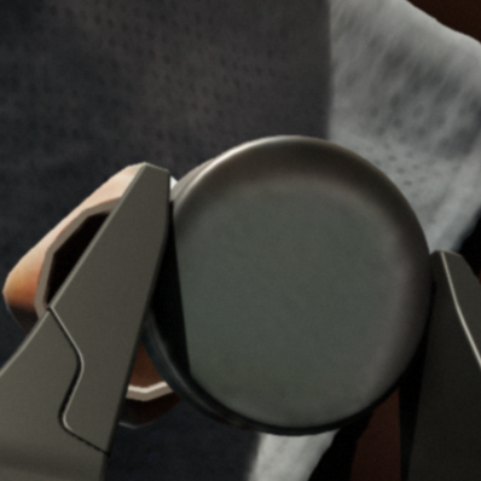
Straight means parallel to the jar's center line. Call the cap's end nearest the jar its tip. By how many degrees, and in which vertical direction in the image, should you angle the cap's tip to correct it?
3° up
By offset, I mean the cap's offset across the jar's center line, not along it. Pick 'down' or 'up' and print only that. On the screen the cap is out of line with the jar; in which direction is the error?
up
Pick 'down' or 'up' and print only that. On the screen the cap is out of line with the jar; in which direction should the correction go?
down
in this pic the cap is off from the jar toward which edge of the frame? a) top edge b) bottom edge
a
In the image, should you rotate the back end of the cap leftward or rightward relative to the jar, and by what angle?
Leftward, 11°
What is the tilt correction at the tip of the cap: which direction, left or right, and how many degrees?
Right, 11°
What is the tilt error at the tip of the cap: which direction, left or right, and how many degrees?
Left, 11°
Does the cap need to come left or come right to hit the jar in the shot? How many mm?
Left, 19.0 mm
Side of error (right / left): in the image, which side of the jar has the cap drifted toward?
Right
